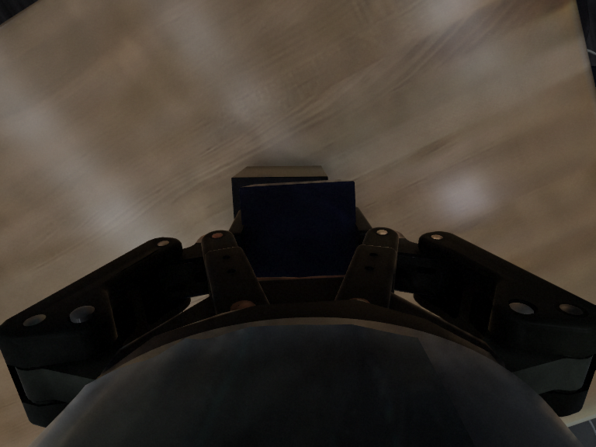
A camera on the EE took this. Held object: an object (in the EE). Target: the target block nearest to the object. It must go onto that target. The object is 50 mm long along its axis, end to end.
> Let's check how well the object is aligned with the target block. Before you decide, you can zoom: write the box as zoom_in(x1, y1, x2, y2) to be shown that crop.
zoom_in(210, 60, 430, 280)
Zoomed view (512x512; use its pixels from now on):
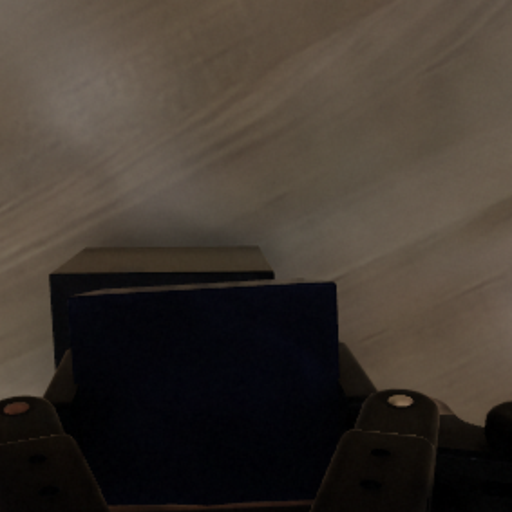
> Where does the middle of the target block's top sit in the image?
(164, 380)
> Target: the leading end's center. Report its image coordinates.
(207, 381)
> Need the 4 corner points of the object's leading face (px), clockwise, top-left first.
(102, 289), (302, 277), (309, 471), (116, 481)
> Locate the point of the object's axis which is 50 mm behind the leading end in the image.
(208, 422)
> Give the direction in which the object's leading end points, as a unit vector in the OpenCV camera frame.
[0.00, -0.15, 0.99]
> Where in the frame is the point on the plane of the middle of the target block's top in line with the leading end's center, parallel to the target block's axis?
(208, 347)
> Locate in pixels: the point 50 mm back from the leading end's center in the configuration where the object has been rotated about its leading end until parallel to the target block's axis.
(206, 455)
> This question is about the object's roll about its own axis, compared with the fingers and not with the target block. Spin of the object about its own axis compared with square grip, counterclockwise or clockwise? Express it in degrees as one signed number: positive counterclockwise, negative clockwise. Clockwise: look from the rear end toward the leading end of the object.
2
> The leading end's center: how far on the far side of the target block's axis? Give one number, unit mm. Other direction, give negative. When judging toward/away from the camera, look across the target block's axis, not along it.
-12.0
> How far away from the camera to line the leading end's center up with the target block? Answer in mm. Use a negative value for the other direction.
12.0
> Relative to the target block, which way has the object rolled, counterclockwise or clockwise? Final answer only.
counterclockwise
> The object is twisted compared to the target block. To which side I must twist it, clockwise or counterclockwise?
Clockwise
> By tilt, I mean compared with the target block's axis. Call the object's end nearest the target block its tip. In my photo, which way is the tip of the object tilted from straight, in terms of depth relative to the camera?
Away from the camera
